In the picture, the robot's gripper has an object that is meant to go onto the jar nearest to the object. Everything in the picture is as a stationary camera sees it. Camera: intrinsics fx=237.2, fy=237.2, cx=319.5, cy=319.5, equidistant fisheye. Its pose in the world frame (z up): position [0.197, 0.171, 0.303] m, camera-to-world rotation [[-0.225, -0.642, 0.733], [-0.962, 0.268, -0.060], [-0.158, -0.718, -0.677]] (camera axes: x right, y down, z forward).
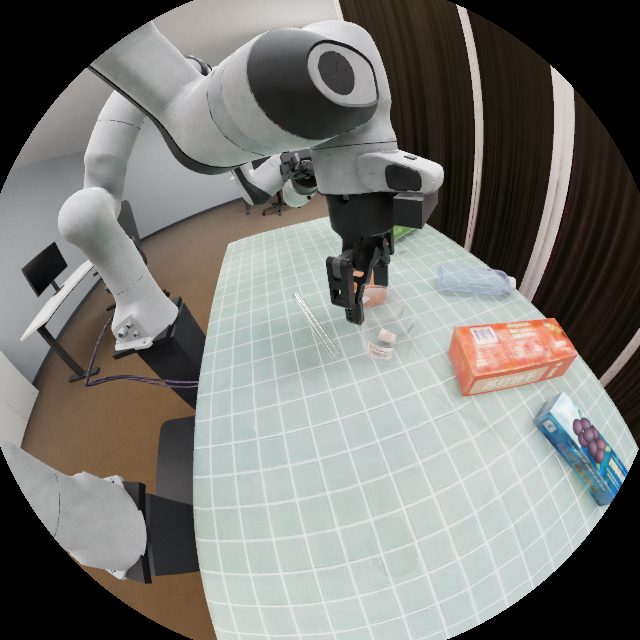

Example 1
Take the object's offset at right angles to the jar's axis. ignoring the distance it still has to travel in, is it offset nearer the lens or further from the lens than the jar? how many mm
further from the lens, 6.2 mm

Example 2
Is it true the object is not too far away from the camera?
No

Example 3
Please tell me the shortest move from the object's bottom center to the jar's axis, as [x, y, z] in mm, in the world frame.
[-14.5, -16.3, 0.0]

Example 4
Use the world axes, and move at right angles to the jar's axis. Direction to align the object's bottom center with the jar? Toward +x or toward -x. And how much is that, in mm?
14.5 mm -x

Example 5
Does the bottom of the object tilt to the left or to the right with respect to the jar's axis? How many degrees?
0.2° right

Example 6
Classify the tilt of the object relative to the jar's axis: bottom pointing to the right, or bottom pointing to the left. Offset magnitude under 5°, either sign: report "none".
none

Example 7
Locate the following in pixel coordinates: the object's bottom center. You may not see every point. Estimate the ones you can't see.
(374, 307)

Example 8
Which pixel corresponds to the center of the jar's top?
(389, 316)

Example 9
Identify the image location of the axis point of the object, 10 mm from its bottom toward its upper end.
(374, 302)

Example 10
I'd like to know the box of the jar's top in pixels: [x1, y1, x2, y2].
[363, 299, 414, 335]

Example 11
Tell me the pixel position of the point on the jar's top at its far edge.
(388, 299)

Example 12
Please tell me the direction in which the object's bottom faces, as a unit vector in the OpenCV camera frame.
[0.16, 0.71, 0.68]

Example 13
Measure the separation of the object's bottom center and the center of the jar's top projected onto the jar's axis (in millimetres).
10.4

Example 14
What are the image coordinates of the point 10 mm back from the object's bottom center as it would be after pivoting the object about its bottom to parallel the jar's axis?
(374, 302)

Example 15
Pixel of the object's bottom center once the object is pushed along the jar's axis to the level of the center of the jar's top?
(374, 313)
